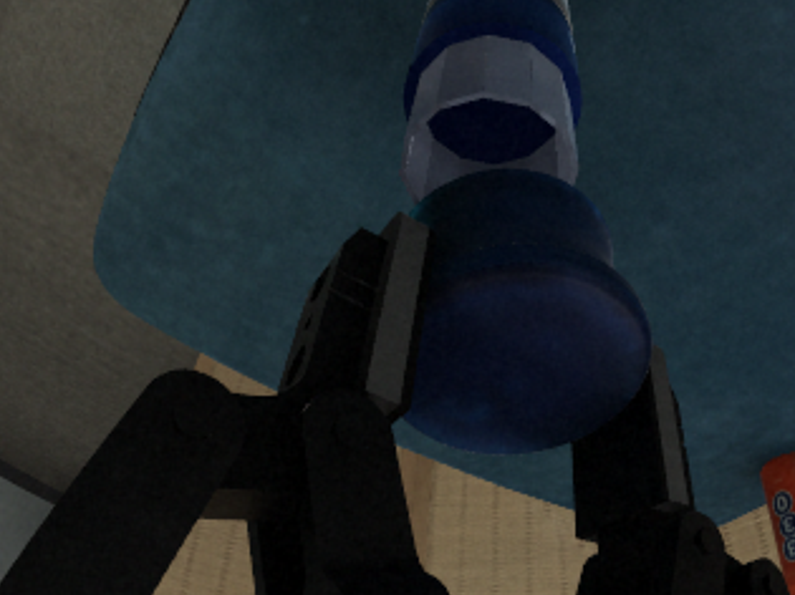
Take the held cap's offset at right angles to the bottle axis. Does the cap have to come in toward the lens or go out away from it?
in
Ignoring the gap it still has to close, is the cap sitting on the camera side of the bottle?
No
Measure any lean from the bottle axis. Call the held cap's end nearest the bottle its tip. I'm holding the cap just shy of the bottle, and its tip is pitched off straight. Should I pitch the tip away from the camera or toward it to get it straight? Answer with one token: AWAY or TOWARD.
TOWARD
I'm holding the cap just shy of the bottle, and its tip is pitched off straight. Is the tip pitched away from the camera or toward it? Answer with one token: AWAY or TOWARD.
AWAY
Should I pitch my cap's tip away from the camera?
No.
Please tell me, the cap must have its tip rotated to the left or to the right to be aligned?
To the right.
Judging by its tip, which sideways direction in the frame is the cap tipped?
Left
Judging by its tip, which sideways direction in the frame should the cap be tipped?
Right
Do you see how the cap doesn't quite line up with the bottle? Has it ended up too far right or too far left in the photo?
It's ended up too far right.
